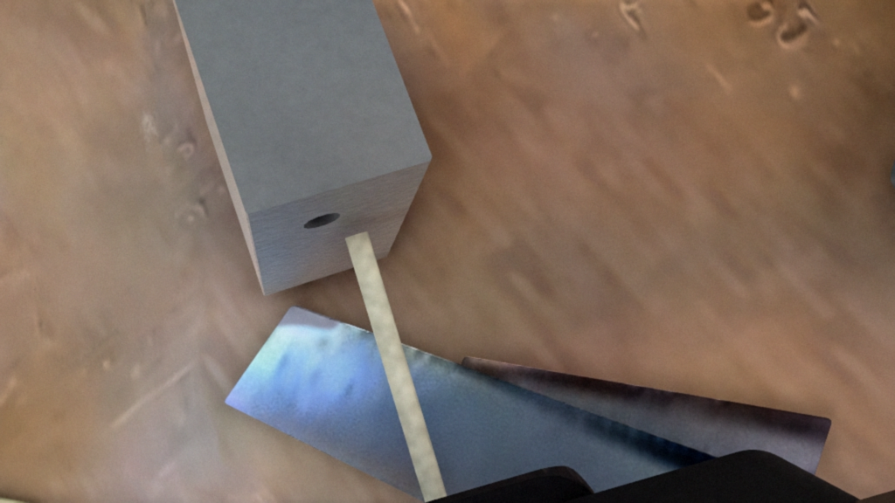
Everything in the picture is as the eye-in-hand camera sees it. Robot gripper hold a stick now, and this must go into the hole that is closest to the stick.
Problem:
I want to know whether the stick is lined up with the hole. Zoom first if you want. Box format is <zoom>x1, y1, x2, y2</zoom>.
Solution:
<zoom>250, 200, 450, 400</zoom>
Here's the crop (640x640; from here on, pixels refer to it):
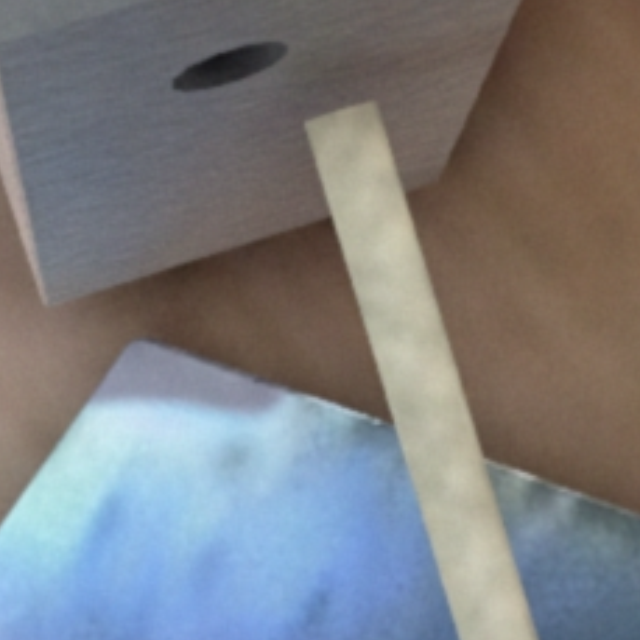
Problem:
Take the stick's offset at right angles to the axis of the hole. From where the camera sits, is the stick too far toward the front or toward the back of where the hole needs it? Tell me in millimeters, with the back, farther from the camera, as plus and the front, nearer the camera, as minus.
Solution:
+10.1 mm
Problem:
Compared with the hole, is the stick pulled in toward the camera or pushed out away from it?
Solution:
Pushed out
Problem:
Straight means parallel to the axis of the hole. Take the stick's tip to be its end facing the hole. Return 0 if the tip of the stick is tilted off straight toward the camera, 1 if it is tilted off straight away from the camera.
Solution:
0
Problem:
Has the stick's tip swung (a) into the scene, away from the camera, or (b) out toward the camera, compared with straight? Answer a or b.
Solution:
b
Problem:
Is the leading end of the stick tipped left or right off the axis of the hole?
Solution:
Right
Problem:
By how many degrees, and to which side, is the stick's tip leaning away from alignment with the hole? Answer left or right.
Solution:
3 degrees, right
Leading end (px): [340, 111]
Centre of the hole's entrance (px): [230, 66]
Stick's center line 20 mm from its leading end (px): [431, 411]
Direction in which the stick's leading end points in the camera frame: [-0.29, -0.96, 0.00]
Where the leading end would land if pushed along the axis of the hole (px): [327, 77]
